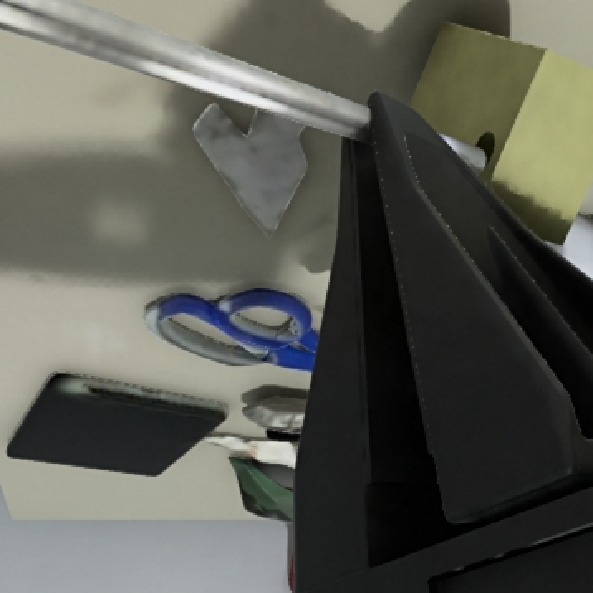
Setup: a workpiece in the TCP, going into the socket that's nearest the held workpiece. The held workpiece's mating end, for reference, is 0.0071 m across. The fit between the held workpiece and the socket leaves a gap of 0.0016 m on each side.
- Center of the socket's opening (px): (483, 150)
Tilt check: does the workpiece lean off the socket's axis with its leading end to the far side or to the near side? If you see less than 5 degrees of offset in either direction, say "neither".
Far side
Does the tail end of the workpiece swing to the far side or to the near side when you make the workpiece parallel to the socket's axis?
Far side
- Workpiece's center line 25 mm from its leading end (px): (401, 137)
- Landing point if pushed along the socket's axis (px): (484, 164)
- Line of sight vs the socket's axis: 62 degrees
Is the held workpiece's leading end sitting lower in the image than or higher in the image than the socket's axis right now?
Lower
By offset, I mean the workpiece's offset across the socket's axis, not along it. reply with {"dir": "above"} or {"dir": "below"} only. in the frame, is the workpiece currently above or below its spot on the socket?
{"dir": "below"}
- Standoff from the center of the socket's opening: 3 mm
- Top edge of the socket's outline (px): (490, 131)
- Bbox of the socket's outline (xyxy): [472, 131, 494, 170]
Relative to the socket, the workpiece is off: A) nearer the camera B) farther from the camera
A
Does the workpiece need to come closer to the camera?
No.
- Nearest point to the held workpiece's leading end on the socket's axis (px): (474, 147)
